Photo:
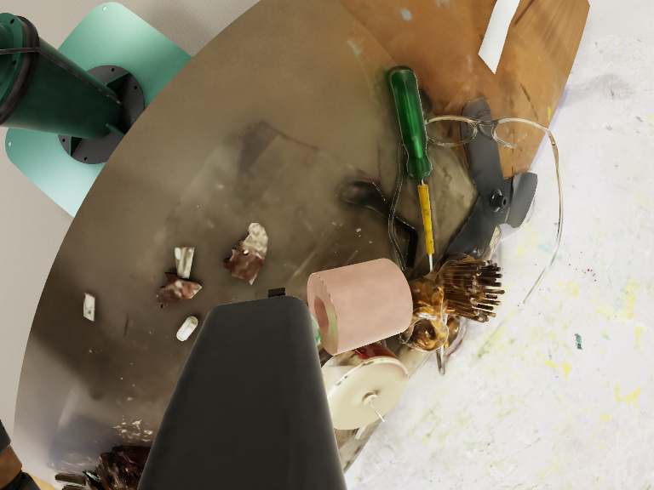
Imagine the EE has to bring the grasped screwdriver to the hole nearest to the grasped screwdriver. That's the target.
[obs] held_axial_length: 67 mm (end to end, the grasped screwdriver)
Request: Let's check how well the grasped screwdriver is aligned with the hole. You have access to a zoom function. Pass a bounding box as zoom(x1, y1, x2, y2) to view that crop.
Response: zoom(250, 250, 360, 360)
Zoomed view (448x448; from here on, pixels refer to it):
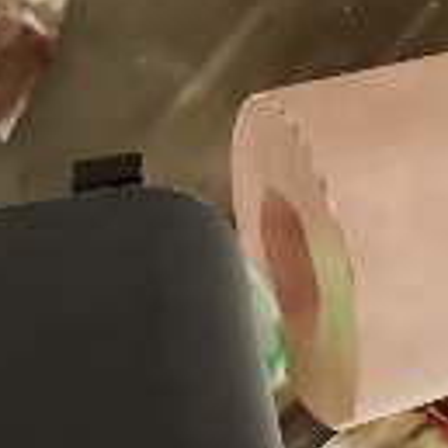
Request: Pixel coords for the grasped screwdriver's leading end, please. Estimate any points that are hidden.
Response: (271, 314)
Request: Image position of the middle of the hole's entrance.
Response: (288, 264)
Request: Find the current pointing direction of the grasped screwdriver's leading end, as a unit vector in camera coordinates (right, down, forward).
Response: [0.93, -0.23, 0.29]
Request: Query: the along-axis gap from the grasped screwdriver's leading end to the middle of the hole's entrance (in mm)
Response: 6.4
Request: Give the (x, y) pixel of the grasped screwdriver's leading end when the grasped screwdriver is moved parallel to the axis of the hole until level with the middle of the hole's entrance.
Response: (304, 305)
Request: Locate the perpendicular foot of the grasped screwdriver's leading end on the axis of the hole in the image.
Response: (255, 272)
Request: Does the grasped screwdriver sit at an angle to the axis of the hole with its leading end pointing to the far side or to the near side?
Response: Near side
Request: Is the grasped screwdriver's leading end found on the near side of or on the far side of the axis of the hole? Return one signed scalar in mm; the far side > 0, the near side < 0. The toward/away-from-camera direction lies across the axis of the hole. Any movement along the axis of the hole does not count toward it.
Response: -3.1
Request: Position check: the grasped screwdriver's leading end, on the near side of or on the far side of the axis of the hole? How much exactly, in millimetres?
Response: 3.1 mm to the near side
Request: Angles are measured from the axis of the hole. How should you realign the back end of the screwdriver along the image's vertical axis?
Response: Tilt it up
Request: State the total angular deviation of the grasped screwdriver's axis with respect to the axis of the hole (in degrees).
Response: 5.1
